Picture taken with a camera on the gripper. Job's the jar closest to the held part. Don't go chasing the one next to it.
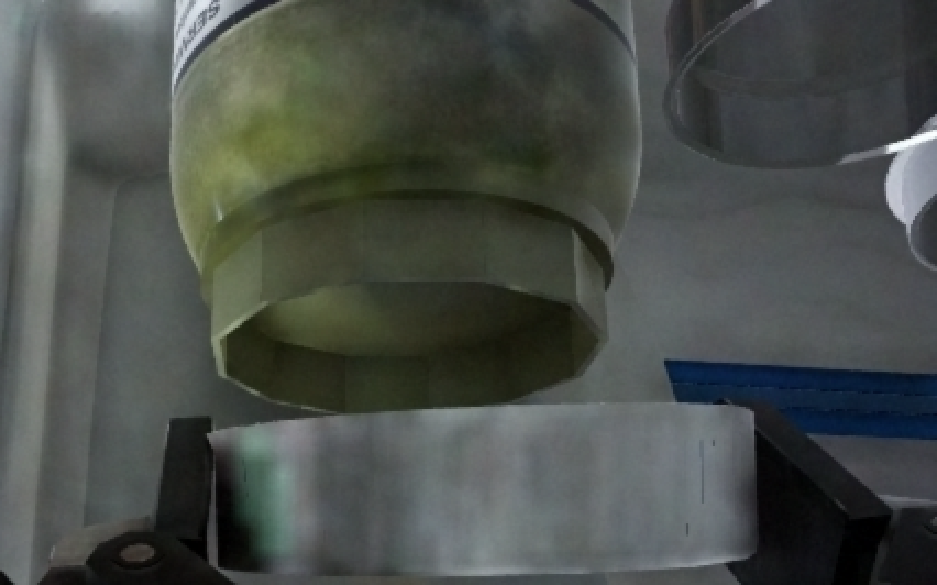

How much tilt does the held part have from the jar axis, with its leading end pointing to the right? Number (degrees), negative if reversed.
-1

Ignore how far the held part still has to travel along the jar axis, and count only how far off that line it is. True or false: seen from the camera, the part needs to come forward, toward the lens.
False

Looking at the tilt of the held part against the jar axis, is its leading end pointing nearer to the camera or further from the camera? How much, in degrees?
13° nearer

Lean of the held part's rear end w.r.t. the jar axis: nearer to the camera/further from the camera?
further

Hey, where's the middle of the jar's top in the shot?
(402, 360)

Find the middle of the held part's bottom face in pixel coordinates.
(464, 427)

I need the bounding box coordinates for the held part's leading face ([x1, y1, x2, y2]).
[205, 400, 752, 444]

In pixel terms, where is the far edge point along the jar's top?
(408, 417)

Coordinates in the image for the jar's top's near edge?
(394, 280)

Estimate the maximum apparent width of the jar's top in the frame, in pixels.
392

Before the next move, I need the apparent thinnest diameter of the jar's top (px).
134

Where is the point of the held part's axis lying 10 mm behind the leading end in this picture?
(467, 496)

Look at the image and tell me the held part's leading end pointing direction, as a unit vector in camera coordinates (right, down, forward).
[-0.03, -1.00, 0.06]

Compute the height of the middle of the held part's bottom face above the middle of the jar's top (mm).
21.2

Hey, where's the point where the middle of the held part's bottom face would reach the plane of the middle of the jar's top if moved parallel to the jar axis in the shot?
(459, 291)

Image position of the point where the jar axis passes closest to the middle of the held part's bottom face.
(405, 477)
